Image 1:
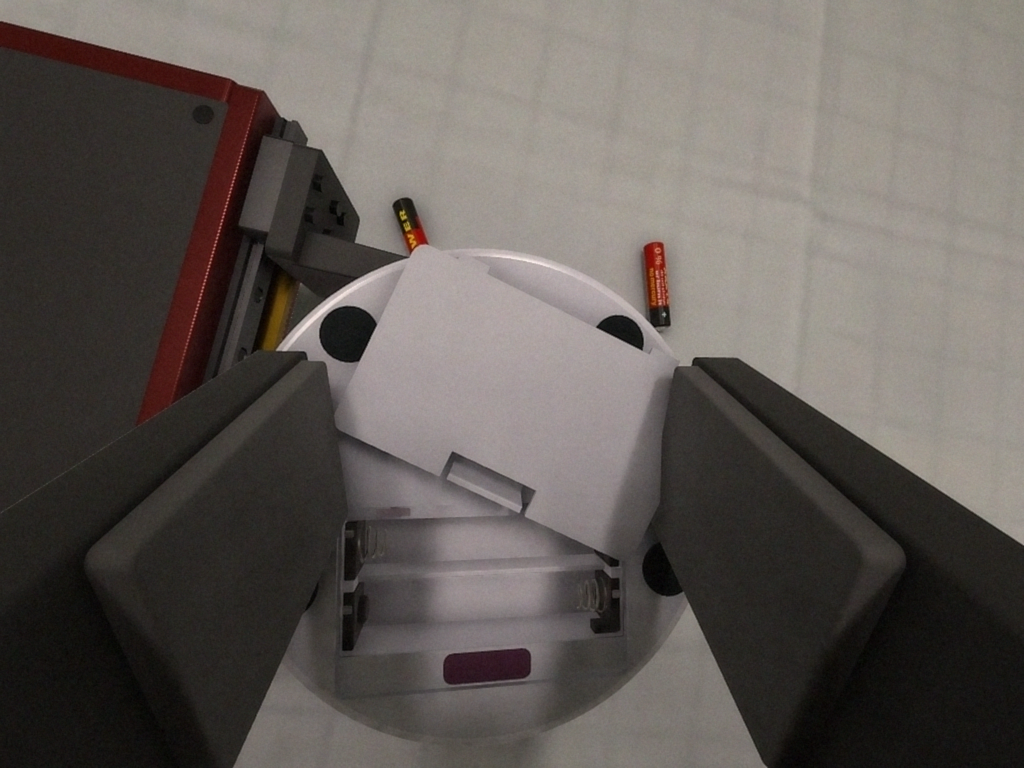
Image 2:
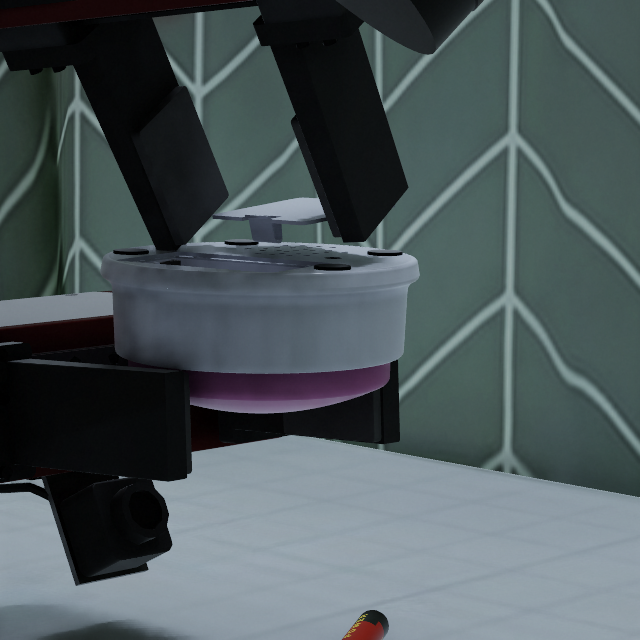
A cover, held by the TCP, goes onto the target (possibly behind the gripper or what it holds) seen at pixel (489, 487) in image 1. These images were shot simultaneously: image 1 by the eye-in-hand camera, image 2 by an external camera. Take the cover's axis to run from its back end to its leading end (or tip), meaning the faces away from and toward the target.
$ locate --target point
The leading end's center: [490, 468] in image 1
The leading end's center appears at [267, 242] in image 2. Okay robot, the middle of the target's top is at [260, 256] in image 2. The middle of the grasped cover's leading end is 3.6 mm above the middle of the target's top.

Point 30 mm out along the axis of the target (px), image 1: [519, 531]
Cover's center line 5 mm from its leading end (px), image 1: [490, 475]
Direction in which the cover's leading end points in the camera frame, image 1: [-0.05, -0.03, 1.00]
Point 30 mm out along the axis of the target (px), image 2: [262, 146]
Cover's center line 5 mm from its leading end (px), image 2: [265, 224]
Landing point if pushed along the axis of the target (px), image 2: [267, 255]
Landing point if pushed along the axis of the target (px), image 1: [488, 466]
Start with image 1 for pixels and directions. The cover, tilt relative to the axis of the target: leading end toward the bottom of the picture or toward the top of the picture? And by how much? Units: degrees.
6 deg up
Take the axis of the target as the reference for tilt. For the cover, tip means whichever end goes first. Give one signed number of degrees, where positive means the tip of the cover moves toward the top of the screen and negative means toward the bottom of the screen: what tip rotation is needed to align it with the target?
-6
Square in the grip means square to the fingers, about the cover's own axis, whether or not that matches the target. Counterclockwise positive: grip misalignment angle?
-25°
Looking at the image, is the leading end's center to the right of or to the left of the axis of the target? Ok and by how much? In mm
0.2 mm left
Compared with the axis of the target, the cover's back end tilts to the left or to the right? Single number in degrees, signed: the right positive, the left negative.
-6
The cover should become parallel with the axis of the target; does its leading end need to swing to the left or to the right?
Left
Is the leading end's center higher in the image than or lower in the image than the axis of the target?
Higher
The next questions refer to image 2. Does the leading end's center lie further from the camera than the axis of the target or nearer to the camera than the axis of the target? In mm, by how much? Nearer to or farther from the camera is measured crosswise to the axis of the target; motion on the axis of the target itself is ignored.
3.2 mm further
